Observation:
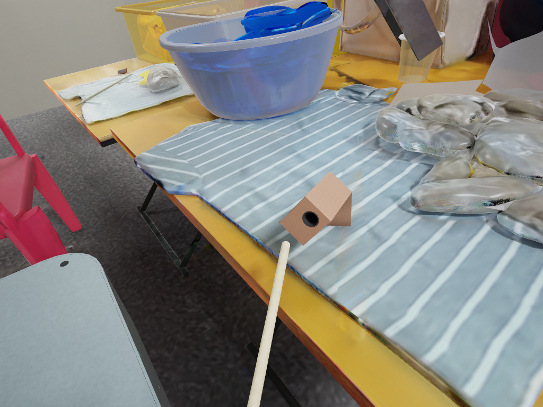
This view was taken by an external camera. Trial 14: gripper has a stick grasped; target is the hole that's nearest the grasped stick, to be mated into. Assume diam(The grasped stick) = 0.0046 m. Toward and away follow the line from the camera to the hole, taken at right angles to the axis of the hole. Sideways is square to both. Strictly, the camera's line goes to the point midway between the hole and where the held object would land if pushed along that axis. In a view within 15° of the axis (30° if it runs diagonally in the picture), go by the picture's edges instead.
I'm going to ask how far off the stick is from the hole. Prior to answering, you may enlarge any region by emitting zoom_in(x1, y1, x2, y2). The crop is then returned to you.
zoom_in(230, 180, 330, 280)
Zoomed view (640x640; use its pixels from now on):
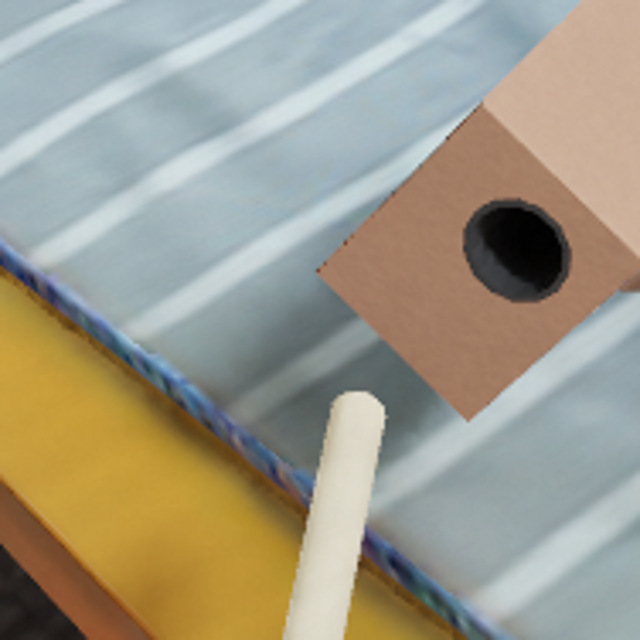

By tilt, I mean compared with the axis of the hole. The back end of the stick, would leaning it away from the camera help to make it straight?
No

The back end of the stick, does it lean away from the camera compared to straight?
Yes

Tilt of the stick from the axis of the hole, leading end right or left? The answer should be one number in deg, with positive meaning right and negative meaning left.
-22.6

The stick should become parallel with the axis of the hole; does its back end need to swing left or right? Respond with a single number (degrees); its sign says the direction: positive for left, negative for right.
22.6

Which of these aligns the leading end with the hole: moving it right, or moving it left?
right

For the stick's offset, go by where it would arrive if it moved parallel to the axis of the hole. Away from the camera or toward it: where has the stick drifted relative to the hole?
Away from it

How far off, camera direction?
9.7 mm too far from the camera.

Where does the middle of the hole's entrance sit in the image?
[516, 251]

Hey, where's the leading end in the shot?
[360, 401]

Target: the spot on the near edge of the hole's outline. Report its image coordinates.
[543, 219]

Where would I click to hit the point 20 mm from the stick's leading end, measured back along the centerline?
[321, 596]

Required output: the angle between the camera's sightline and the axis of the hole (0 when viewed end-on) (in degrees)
32.9°

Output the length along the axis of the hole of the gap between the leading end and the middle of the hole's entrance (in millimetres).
18.8 mm

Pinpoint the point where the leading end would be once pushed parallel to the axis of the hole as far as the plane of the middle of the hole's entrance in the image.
[443, 305]

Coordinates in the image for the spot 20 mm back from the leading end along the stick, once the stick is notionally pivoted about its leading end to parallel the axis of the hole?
[257, 521]

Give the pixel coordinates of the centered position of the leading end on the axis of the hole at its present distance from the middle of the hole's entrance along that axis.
[437, 345]
